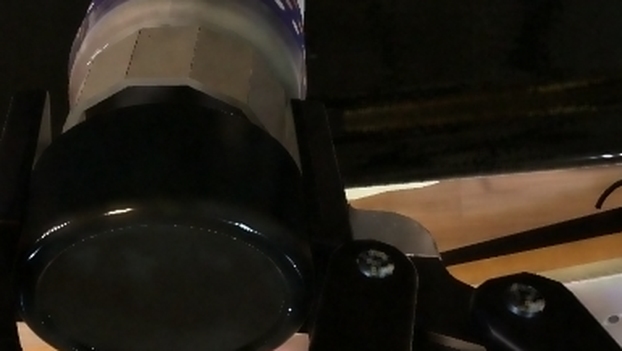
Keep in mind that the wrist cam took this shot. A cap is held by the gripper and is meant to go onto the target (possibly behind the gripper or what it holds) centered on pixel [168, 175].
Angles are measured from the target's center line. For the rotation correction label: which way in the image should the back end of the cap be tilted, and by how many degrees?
Left, 7°
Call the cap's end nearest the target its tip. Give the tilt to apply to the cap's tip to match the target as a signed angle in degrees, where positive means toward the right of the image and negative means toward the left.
+7°
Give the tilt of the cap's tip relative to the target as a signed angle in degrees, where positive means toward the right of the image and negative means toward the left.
-7°
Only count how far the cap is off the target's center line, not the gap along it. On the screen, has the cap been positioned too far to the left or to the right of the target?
It has been positioned too far to the right.
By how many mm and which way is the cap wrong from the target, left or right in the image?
0.7 mm right
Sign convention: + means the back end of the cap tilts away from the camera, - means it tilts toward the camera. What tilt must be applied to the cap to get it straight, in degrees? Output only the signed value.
-9
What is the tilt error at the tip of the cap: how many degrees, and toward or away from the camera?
9° toward the camera
